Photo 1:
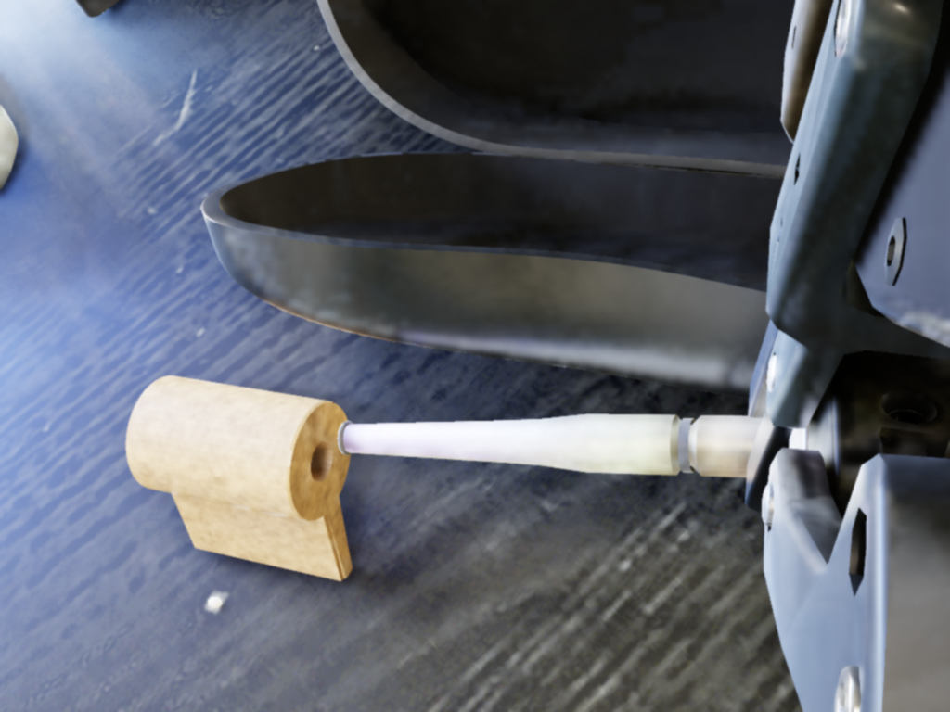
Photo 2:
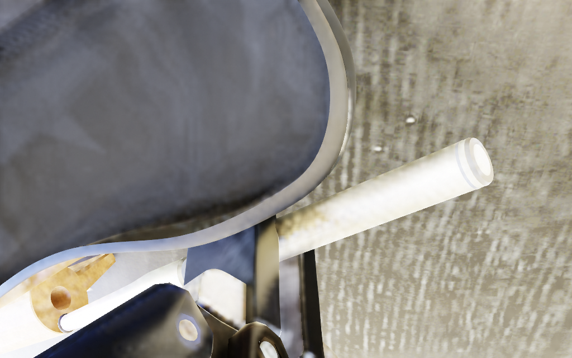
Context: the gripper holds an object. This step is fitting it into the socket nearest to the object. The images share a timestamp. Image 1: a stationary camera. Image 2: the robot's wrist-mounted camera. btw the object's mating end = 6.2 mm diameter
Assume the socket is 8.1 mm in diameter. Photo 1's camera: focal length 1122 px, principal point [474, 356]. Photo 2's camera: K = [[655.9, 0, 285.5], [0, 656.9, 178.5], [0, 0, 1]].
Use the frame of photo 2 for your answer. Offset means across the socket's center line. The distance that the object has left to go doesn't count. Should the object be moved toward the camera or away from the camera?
away from the camera
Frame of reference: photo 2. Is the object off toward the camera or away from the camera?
toward the camera
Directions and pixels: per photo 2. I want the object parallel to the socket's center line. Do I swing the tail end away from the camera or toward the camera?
away
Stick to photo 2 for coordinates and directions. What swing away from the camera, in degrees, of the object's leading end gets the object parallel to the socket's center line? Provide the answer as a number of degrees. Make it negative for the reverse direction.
-7
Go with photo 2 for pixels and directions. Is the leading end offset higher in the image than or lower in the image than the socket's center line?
lower
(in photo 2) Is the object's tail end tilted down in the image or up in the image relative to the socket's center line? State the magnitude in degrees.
2 degrees up
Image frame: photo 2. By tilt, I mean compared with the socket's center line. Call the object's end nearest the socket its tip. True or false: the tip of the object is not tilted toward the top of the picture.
True
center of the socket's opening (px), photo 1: [321, 461]
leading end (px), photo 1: [345, 438]
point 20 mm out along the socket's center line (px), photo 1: [417, 479]
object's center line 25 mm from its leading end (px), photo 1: [476, 441]
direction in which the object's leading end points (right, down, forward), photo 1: [-0.93, 0.01, 0.37]
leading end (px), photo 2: [66, 323]
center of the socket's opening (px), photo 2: [61, 298]
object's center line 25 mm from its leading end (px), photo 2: [113, 304]
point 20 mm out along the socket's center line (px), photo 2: [102, 283]
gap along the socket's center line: 10.0 mm
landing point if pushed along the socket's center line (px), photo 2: [45, 330]
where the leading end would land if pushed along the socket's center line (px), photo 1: [296, 429]
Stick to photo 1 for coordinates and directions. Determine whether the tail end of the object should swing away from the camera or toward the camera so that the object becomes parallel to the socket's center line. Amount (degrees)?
1 degree away
